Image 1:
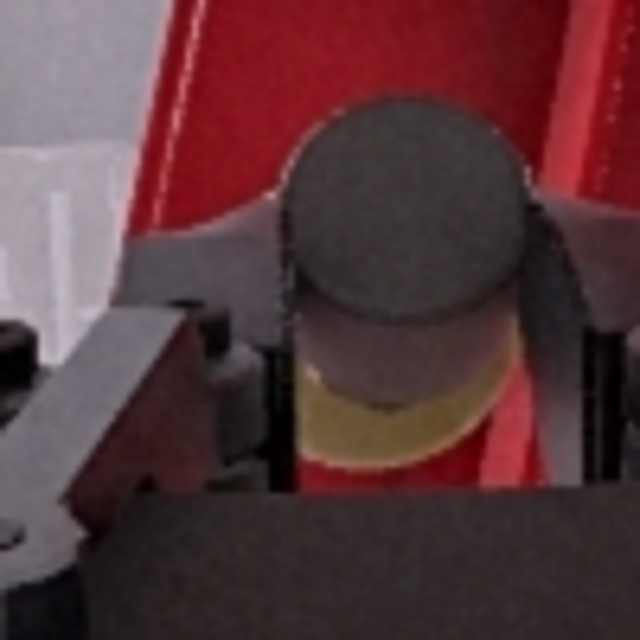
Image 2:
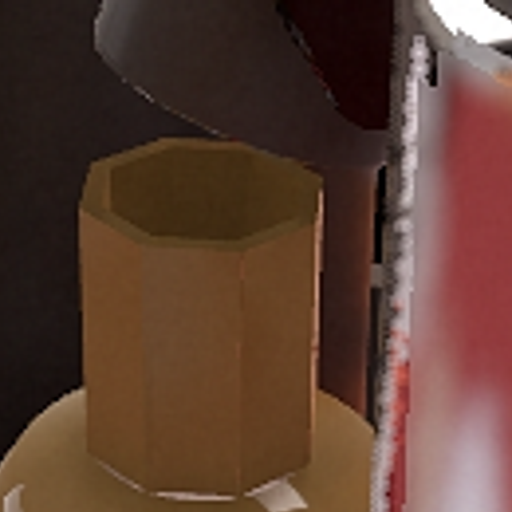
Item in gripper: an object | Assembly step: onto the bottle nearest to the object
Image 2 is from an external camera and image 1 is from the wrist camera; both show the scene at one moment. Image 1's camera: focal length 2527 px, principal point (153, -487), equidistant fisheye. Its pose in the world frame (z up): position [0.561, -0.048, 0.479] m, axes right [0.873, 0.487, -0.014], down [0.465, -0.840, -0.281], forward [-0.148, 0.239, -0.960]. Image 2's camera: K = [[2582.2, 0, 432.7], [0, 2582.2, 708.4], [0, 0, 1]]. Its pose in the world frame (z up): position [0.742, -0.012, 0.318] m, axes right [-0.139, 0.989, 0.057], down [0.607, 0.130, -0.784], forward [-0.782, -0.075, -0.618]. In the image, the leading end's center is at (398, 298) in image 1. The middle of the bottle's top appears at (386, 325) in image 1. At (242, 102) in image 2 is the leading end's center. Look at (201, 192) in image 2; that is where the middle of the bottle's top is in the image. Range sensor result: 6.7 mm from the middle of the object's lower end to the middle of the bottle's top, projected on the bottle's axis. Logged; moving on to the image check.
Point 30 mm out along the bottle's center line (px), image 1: (414, 337)
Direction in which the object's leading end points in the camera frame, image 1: [0.06, 0.62, 0.79]
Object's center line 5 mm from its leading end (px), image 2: (269, 34)
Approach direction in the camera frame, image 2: [-0.06, 0.78, 0.62]
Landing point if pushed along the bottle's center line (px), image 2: (241, 191)
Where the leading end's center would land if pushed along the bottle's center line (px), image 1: (393, 296)
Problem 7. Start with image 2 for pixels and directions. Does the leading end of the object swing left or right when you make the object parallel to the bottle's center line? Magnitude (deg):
20° right
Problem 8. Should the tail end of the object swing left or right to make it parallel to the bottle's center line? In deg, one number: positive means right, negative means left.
-20
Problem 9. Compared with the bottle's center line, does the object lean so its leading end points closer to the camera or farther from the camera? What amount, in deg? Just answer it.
9° closer
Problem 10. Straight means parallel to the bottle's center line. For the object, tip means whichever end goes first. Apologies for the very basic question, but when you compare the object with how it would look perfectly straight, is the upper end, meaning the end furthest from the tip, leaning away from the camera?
Yes
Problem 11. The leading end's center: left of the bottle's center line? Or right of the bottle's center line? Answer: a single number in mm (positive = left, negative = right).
-2.8
